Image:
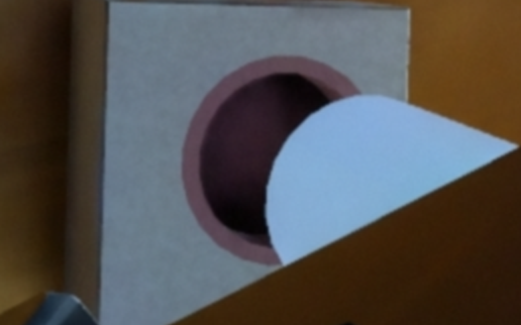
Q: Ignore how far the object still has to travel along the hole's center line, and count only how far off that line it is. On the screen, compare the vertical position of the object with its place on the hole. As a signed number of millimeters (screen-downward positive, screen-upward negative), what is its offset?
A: -2.2 mm

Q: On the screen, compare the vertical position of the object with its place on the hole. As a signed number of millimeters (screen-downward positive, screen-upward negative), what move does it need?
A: +2.2 mm

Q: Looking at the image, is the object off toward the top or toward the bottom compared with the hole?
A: It's off toward the top of the image.

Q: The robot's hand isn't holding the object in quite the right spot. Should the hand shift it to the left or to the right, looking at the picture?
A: It should shift it to the right.

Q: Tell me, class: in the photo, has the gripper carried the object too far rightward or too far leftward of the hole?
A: It has carried it too far leftward.

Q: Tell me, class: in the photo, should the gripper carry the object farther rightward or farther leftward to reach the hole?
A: It should carry it farther rightward.
